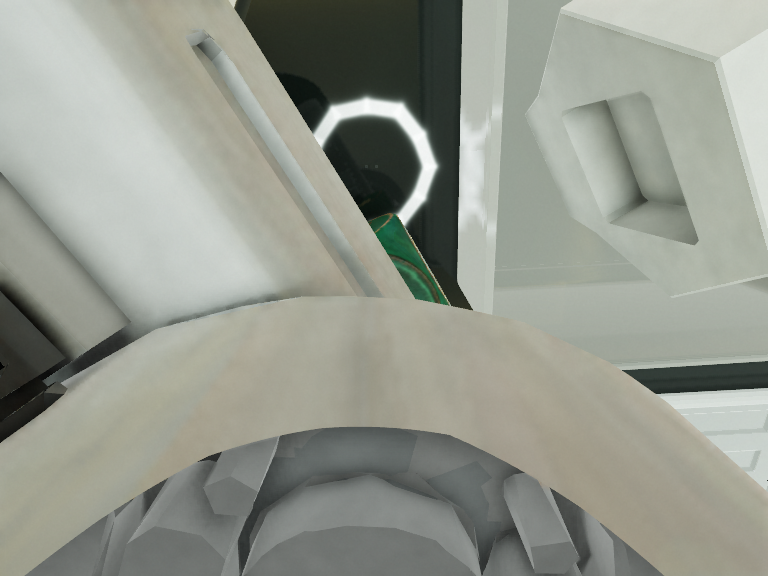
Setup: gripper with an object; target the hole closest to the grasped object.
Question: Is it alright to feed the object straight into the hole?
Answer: Not yet. Move the object 6.5 mm toward the bottom of the picture and 5.8 mm nearer to the camera. Then guide it straight in.
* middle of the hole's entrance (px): (621, 171)
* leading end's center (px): (427, 264)
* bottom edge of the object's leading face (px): (458, 317)
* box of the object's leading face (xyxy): [395, 211, 458, 318]
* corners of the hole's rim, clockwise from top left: (558, 111), (647, 88), (701, 247), (605, 222)
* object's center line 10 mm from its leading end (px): (405, 277)
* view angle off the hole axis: 63 deg
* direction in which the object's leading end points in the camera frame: [0.85, -0.50, -0.13]
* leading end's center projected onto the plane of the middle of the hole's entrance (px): (604, 160)
